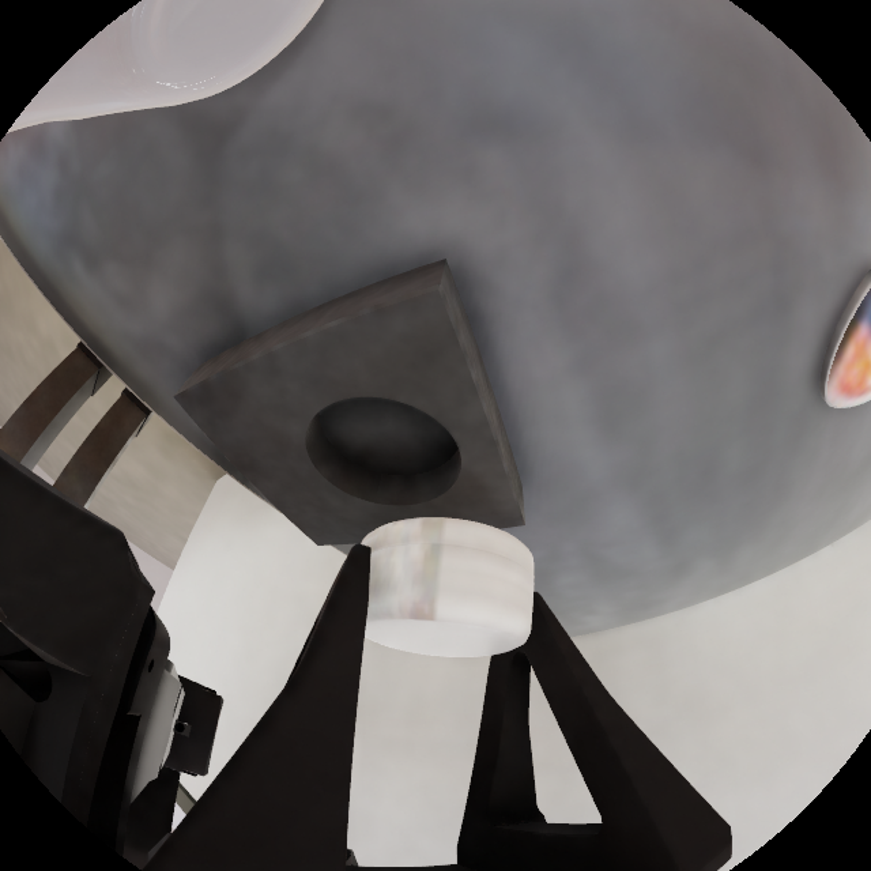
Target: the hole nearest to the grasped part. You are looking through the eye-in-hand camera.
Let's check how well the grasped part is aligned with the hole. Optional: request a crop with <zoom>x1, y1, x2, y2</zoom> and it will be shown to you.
<zoom>250, 220, 770, 740</zoom>
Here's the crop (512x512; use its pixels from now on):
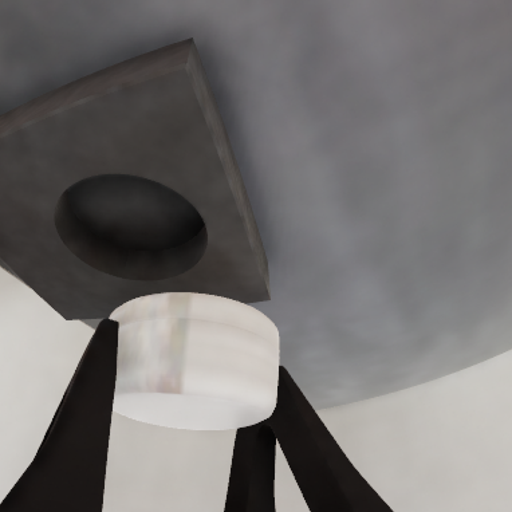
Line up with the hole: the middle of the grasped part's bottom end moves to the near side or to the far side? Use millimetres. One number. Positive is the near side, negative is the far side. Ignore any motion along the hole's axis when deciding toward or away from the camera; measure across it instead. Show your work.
Leading end at (192, 335), hole at (128, 235)
Gap along the axis ≈ 24.0 mm
Pushed straight in, it lands at (198, 259)
Its miss has a component of 12.5 px to the far side
Scale that way ≈ 2.26 px/mm
Offset = 12.5 / 2.26 = 5.5 mm
Answer: 5.5
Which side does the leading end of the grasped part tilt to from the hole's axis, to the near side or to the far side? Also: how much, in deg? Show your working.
If it were straight, the grasped part would be seen about 64° from end-on
It's seen about 64° from end-on
Its rear end leans 64 - 64 = 0°
Answer: 0 degrees
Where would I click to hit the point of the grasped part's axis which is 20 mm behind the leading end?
(185, 413)
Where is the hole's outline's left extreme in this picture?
(54, 223)
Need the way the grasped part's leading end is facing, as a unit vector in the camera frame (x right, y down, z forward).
[0.10, -0.70, 0.71]
